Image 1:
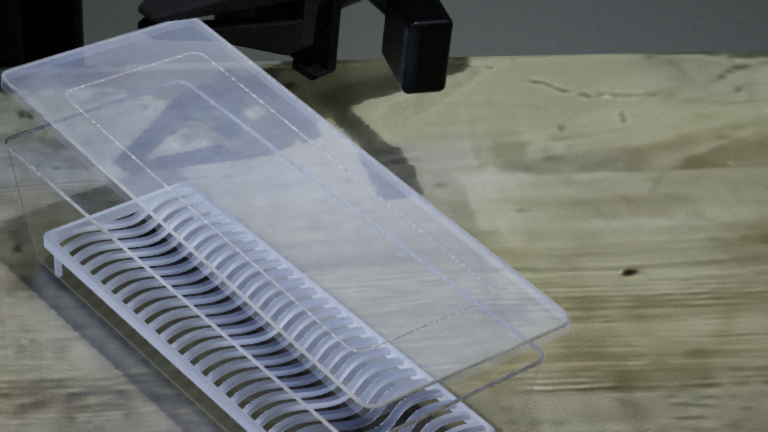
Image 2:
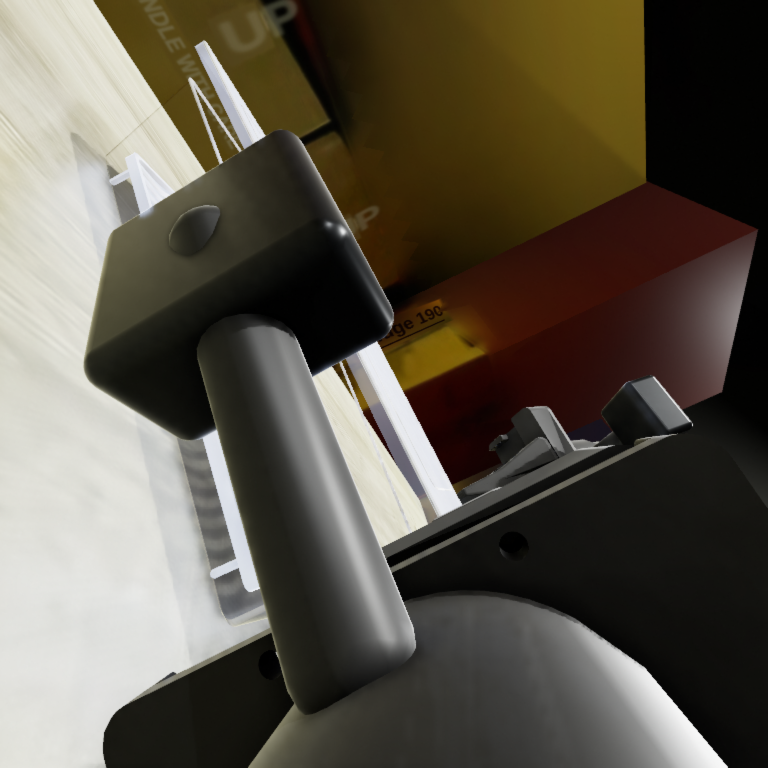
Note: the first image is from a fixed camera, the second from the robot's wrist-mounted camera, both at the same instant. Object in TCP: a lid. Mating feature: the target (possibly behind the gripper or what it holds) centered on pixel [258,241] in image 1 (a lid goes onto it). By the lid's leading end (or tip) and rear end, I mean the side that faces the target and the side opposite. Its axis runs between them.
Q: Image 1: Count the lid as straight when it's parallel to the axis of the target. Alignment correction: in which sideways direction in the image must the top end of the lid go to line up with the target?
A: Left
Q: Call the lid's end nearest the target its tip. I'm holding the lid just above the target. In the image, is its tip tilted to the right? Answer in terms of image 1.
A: No
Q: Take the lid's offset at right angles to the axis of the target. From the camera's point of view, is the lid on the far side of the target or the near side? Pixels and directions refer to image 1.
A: The far side
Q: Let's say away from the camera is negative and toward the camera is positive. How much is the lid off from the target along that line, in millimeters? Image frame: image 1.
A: -4.8 mm
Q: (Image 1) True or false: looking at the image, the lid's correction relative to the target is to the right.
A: False
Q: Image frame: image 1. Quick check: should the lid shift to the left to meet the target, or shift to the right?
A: It should shift to the left.
